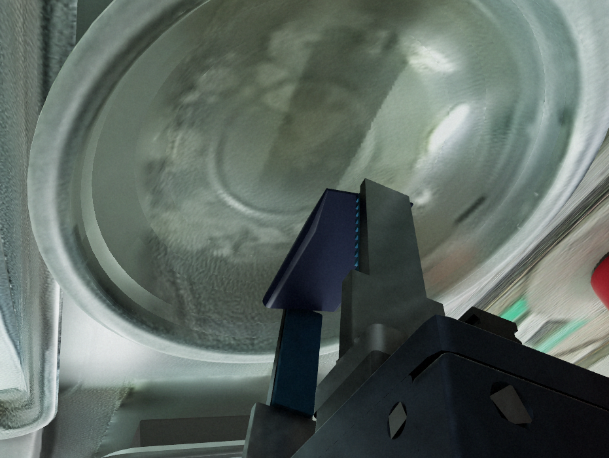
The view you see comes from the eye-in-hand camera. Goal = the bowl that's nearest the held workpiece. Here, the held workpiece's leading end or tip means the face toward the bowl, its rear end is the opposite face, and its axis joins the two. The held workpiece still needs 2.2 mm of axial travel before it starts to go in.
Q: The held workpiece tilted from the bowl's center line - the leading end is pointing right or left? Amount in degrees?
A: right, 1.4 degrees
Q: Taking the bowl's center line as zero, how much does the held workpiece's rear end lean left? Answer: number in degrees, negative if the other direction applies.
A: 1.4
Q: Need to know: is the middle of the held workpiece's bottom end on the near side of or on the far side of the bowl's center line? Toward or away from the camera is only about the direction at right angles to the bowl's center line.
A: far side
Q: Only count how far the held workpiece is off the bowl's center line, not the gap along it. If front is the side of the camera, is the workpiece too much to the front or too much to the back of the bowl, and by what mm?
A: Too much to the back, 15.1 mm.
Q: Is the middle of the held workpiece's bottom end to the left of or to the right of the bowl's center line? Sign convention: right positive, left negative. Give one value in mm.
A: -9.2
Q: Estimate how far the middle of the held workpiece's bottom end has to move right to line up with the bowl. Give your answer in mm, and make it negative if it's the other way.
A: 9.2
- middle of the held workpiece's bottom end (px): (326, 256)
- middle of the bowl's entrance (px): (338, 220)
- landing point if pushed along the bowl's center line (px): (325, 252)
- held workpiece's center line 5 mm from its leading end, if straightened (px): (330, 265)
